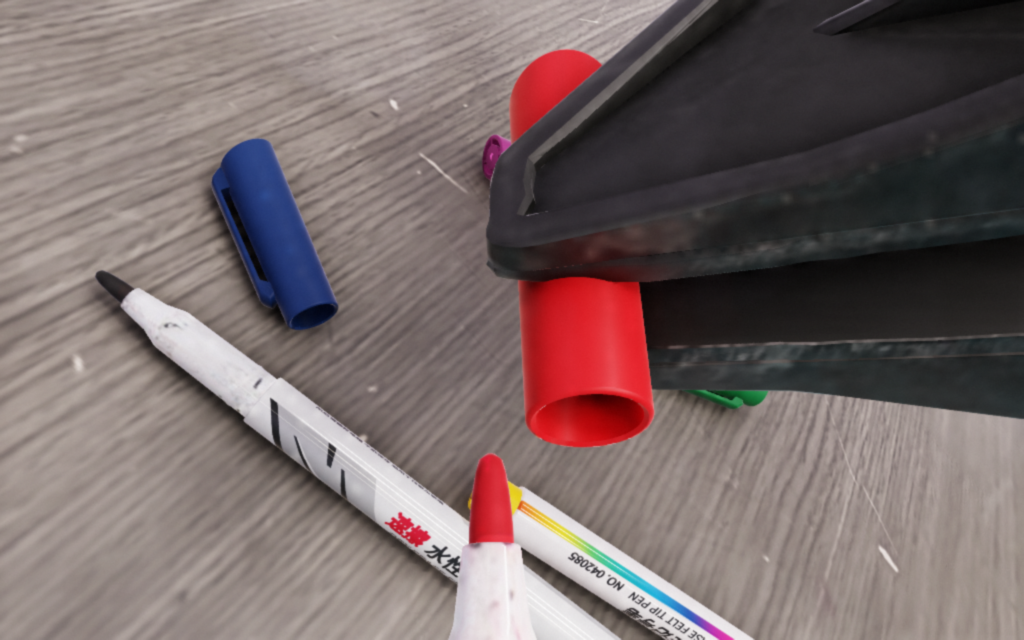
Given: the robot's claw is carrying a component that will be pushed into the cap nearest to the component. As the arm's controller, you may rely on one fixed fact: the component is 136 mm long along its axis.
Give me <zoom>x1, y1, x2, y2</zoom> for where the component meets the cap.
<zoom>210, 70, 780, 640</zoom>
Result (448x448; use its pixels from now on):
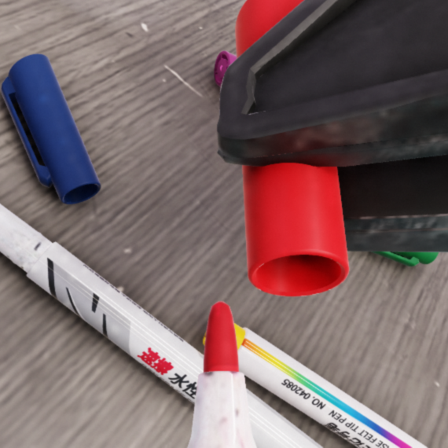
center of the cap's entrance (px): (298, 276)
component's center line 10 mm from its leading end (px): (221, 406)
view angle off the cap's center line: 64°
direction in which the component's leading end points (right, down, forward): [-0.02, -0.92, 0.40]
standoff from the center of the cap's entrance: 3.1 mm
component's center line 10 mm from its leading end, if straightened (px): (220, 402)
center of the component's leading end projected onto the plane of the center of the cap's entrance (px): (220, 274)
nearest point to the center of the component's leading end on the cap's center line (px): (300, 303)

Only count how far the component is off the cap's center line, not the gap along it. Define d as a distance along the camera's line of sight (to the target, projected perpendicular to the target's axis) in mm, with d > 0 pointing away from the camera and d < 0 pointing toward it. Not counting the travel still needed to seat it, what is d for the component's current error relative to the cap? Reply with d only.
-1.2

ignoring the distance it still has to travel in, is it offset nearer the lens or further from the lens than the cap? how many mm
nearer the lens, 1.2 mm

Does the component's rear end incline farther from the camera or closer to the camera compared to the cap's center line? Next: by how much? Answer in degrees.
farther, 11°

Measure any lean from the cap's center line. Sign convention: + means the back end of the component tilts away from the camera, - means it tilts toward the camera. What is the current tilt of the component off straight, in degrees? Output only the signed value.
+11

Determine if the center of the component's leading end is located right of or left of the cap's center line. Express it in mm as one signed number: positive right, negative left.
-8.2

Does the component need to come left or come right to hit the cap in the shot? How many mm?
Right, 8.2 mm
